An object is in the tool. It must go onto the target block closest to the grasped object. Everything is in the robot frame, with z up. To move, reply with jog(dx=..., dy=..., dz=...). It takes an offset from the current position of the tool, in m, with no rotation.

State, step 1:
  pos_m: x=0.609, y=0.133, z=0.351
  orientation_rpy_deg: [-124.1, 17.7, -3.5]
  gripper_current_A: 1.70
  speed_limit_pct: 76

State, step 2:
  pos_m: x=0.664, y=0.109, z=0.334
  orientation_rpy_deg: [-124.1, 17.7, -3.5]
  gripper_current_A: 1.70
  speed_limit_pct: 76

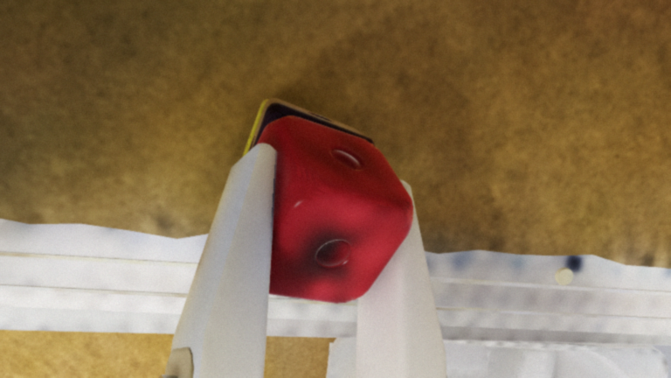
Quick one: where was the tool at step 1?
x=0.609, y=0.133, z=0.351
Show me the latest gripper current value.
1.70 A
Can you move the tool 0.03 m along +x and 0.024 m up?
jog(dx=0.030, dy=0.000, dz=0.024)
